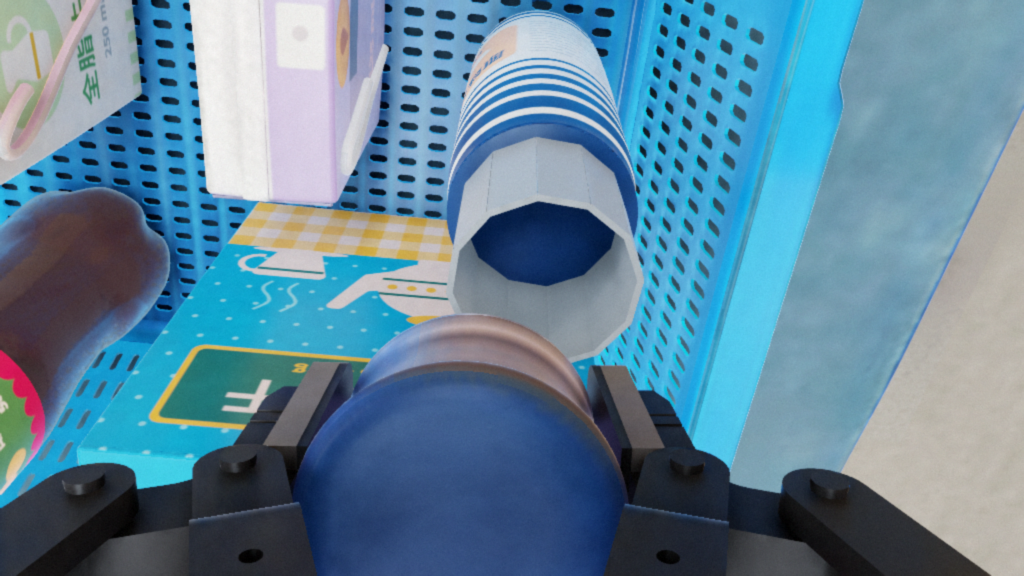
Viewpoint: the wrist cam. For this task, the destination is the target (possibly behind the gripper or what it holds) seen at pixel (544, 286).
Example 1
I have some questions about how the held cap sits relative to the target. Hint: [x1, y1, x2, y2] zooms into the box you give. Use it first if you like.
[150, 26, 700, 576]
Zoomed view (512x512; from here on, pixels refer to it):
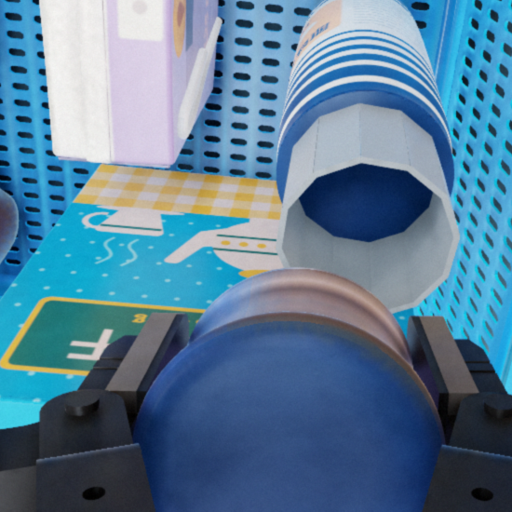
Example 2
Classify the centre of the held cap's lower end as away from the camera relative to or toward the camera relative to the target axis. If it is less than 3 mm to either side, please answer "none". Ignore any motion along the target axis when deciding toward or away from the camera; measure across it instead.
Away
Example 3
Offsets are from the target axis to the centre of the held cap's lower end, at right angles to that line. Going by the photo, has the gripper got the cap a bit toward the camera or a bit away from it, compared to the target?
A bit away from the camera, 19 mm.
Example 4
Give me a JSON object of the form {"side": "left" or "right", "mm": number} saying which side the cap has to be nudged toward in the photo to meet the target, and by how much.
{"side": "right", "mm": 14}
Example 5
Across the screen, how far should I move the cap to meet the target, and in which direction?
14 mm to the right
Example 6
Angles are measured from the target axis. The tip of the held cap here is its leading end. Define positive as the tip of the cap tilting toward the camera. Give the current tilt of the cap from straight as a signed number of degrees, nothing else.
-16.9
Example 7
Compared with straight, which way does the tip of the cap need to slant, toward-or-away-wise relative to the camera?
Toward the camera
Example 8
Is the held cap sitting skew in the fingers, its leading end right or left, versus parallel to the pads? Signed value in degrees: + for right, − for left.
1.7
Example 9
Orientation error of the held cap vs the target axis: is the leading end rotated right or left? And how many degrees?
0.9° left
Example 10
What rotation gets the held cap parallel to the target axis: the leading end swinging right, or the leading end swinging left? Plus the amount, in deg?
0.9° right
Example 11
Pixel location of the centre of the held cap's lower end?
(298, 379)
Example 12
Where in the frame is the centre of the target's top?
(367, 242)
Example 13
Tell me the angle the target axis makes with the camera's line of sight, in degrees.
28.8
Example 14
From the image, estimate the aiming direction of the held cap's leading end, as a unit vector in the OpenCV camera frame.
[-0.01, -0.21, 0.98]
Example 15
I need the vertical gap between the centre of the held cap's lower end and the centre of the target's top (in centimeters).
2.5
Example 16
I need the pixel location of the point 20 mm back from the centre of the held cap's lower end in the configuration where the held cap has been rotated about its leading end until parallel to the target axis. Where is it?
(291, 450)
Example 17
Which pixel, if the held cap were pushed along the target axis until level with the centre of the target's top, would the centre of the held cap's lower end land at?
(304, 310)
